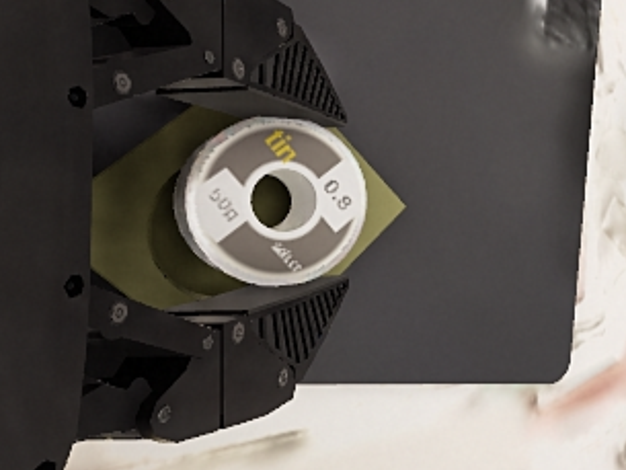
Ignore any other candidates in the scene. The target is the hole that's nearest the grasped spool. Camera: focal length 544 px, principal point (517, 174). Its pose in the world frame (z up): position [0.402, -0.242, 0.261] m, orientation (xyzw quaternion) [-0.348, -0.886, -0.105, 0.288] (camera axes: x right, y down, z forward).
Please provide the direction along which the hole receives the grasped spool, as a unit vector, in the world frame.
[0.00, 0.00, -1.00]
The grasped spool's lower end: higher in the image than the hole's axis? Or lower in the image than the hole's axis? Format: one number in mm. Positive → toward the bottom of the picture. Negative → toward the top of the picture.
-9.9
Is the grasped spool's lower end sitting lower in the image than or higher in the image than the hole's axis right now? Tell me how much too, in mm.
Higher, 9.9 mm
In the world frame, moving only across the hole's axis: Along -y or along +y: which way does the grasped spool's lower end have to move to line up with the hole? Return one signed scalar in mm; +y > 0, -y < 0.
+2.5
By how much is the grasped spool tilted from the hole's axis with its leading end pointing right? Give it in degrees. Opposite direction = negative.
-2.4
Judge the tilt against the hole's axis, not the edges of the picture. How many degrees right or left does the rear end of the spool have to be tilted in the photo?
2.4° left.
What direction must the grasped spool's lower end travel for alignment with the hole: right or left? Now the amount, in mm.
Left, 6.9 mm
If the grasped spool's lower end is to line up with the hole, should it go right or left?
Left
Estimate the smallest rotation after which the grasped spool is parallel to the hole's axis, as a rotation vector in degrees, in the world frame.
[1, 2, 0]
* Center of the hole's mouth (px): (240, 227)
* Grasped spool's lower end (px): (262, 201)
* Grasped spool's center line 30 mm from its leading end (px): (284, 201)
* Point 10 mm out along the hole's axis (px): (244, 229)
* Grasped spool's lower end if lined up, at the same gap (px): (241, 228)
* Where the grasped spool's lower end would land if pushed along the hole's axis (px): (260, 201)
